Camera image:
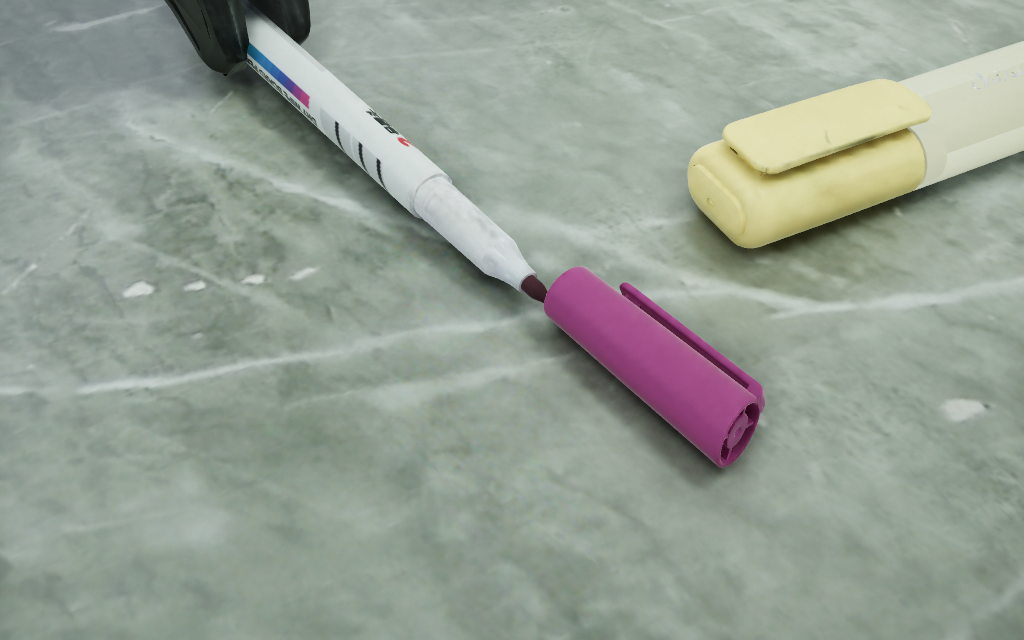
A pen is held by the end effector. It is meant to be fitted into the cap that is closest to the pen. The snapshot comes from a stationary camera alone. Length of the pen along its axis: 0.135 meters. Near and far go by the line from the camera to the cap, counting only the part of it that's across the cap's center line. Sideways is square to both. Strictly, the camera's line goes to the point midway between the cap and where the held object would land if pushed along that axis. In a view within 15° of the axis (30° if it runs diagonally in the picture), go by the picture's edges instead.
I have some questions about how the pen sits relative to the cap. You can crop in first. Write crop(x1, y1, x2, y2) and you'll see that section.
crop(470, 190, 660, 380)
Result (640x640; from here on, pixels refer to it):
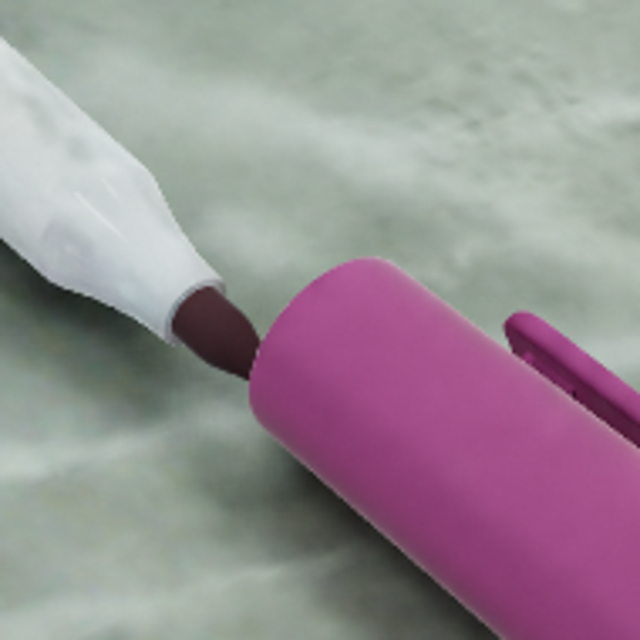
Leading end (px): [264, 373]
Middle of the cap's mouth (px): [327, 345]
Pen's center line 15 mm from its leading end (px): [87, 215]
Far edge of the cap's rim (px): [365, 377]
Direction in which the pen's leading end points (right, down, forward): [0.61, 0.57, -0.54]
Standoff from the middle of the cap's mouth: 0.9 mm
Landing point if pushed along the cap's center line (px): [275, 382]
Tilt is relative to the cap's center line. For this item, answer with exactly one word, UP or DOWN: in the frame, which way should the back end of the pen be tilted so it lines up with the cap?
DOWN
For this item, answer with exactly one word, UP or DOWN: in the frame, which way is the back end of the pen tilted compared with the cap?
UP
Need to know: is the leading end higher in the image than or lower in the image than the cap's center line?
Lower
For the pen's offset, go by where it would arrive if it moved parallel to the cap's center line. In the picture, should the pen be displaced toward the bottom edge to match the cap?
No
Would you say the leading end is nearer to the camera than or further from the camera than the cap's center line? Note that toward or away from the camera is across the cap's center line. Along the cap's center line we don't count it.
Nearer
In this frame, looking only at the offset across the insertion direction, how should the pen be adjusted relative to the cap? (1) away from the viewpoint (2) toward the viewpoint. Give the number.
1
